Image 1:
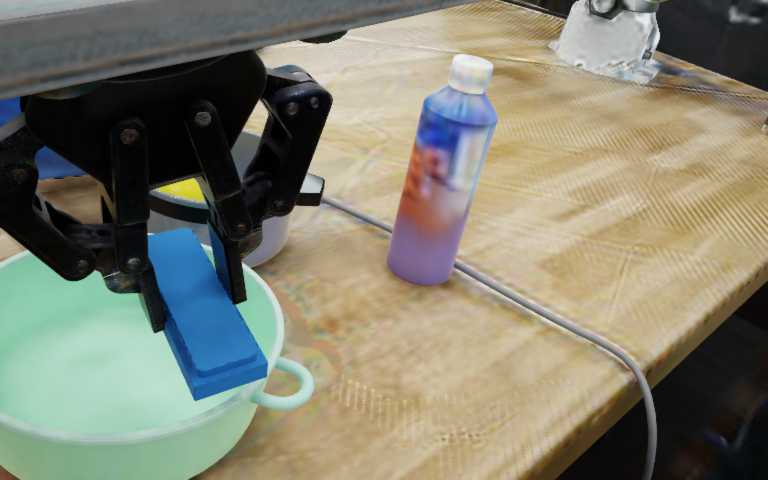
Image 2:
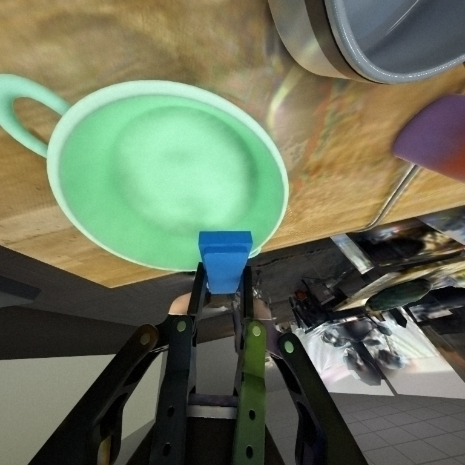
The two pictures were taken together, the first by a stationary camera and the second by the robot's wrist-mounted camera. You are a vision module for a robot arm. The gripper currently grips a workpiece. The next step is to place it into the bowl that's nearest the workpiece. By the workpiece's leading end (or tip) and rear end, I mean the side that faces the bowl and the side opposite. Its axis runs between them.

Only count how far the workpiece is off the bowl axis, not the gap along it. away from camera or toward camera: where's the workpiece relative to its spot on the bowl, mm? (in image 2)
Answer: away from camera, 30.7 mm
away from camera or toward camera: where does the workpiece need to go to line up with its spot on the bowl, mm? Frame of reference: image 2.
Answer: toward camera, 30.7 mm
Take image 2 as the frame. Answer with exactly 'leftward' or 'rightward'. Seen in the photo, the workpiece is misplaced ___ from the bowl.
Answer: rightward
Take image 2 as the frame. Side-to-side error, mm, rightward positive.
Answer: 23.1 mm
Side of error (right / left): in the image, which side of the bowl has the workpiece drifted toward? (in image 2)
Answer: Right
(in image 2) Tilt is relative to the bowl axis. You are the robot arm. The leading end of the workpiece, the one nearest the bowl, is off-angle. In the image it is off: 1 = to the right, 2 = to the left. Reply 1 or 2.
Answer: 1
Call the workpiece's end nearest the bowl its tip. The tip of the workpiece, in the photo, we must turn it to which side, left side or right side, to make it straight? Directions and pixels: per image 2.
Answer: left
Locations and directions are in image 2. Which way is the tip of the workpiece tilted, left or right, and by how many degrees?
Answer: Right, 5.7 degrees
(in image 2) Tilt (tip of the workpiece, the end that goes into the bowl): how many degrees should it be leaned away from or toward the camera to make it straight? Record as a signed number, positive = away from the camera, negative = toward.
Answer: 4.7°
